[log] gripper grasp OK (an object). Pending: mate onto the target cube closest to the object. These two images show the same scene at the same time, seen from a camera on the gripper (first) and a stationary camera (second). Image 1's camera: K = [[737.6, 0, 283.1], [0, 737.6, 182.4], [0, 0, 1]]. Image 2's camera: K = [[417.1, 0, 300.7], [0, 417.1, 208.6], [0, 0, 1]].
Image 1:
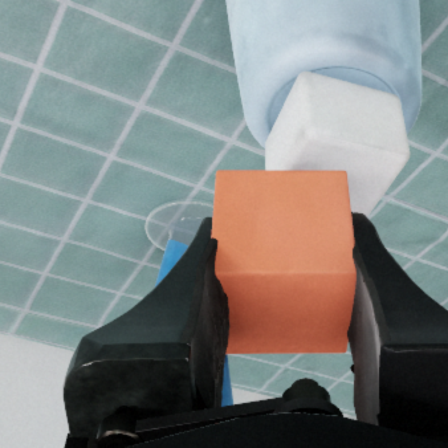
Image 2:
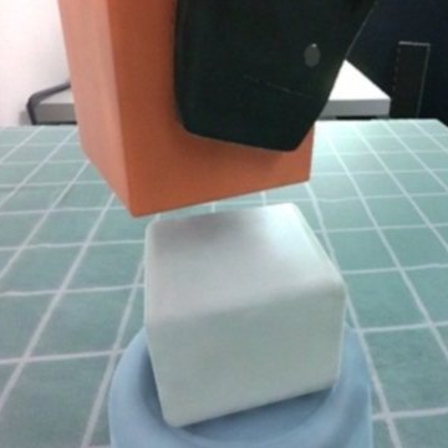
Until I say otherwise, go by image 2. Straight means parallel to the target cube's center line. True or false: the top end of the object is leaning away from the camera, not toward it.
True
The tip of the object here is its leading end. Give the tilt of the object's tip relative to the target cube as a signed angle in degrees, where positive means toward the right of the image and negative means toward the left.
-3.8°
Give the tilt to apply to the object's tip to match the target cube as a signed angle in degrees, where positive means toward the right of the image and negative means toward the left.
+3.8°
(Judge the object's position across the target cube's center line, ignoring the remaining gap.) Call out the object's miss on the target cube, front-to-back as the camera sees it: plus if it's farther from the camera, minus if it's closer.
+15.0 mm
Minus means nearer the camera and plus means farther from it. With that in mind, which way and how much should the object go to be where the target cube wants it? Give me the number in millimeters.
-15.0 mm
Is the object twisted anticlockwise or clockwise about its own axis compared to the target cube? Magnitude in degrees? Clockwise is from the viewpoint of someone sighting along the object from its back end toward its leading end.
19.1 degrees anticlockwise
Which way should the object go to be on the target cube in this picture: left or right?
right
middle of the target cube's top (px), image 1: (336, 183)
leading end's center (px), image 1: (280, 213)
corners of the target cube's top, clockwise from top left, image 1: (305, 132), (412, 158), (363, 226), (265, 206)
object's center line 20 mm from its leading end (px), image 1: (281, 269)
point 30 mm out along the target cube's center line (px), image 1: (344, 268)
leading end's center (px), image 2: (193, 166)
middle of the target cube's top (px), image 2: (236, 247)
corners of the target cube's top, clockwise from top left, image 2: (146, 217), (295, 198), (350, 284), (144, 323)
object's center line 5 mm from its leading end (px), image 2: (192, 143)
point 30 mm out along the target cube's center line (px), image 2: (227, 89)
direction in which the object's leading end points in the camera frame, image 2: [-0.08, 0.89, 0.44]
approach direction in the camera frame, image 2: [-0.03, 0.87, 0.49]
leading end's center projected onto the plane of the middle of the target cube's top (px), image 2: (198, 212)
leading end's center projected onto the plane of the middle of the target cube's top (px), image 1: (279, 184)
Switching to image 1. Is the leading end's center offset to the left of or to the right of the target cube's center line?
left
